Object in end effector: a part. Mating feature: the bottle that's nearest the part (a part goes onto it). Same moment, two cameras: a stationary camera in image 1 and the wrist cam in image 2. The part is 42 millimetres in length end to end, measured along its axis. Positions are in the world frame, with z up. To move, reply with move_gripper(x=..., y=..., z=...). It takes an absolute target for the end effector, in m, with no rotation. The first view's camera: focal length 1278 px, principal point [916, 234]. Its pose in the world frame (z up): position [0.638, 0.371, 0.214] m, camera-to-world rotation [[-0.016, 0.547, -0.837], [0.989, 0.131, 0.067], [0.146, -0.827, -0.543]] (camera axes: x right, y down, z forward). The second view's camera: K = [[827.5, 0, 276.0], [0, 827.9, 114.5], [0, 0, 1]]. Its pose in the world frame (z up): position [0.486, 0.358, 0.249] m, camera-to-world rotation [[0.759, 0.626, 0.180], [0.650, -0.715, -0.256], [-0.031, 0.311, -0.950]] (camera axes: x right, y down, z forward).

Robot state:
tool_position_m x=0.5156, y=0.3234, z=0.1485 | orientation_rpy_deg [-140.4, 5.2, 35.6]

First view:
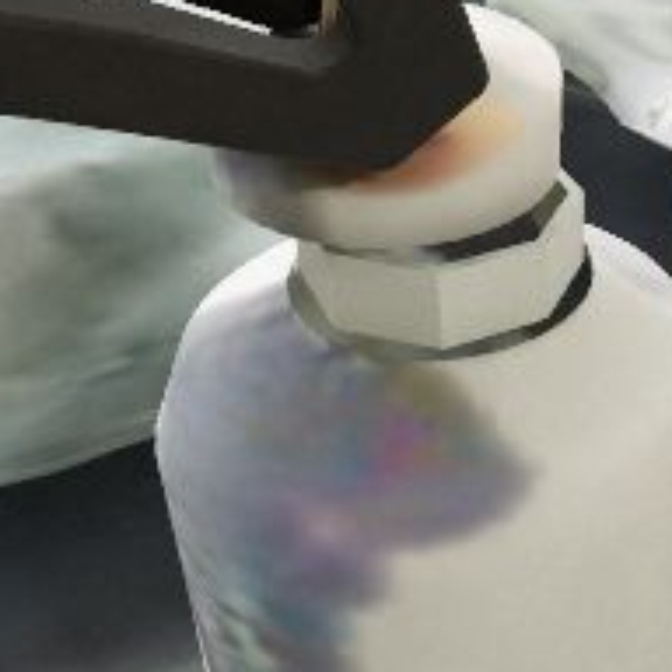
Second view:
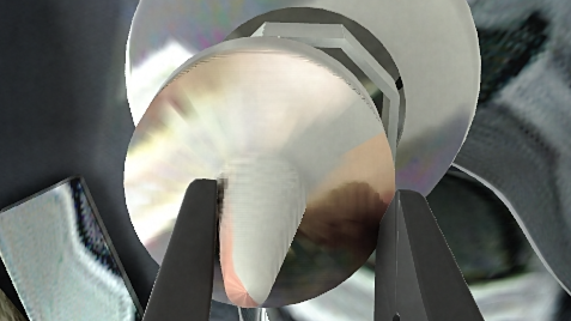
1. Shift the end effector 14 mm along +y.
move_gripper(x=0.5156, y=0.3374, z=0.1485)
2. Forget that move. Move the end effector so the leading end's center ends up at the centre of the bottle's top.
move_gripper(x=0.5178, y=0.3295, z=0.1467)
